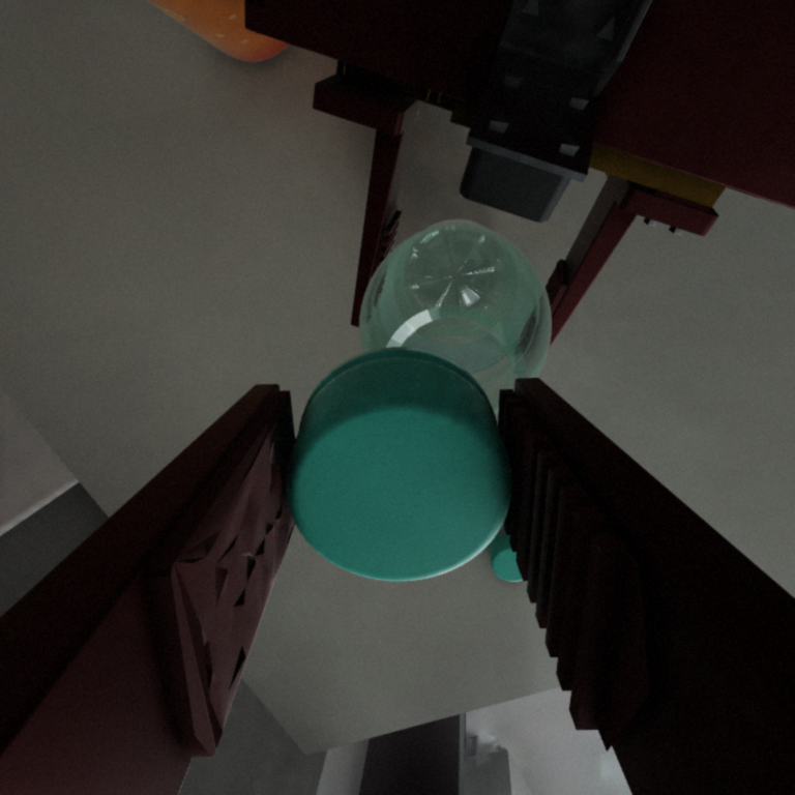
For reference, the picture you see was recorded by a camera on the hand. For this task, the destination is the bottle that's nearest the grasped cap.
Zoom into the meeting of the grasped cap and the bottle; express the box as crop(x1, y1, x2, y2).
crop(230, 230, 560, 560)
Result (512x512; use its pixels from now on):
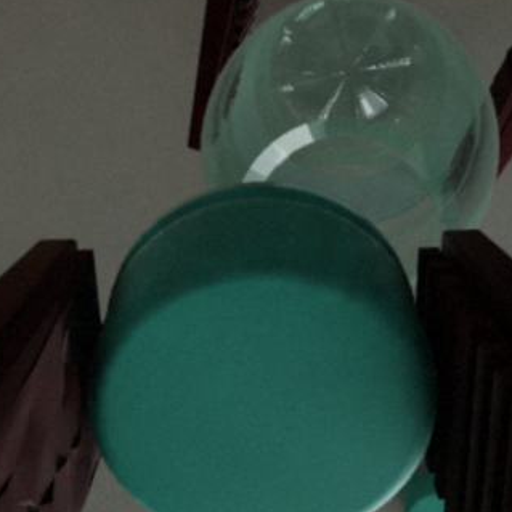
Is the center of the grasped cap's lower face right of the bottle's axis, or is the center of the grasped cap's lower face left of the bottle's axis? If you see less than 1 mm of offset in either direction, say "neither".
left
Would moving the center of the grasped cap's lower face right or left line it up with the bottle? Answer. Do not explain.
right
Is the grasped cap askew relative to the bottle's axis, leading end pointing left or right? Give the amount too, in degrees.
left, 8 degrees
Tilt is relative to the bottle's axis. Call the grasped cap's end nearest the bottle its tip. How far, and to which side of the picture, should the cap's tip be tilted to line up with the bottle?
8° to the right
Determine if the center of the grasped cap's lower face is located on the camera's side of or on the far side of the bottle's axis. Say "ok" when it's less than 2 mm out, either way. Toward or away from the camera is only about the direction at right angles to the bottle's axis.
ok
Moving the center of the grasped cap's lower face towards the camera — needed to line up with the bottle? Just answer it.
yes
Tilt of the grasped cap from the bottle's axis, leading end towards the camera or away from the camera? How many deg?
towards, 3 degrees
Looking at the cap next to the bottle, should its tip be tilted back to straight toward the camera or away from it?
Its tip should be tilted back away from the camera.
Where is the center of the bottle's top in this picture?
x=343, y=230
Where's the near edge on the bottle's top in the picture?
x=362, y=118
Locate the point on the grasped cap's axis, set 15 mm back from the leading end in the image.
x=263, y=406
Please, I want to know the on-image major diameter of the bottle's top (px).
227 px
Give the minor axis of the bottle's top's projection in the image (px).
212 px
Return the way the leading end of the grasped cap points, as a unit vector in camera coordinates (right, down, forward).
[-0.01, -0.43, 0.90]
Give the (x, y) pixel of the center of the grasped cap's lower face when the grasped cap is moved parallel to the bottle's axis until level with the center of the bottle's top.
x=286, y=230
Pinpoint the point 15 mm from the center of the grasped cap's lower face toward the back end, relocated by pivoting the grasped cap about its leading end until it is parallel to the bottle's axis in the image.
x=242, y=395
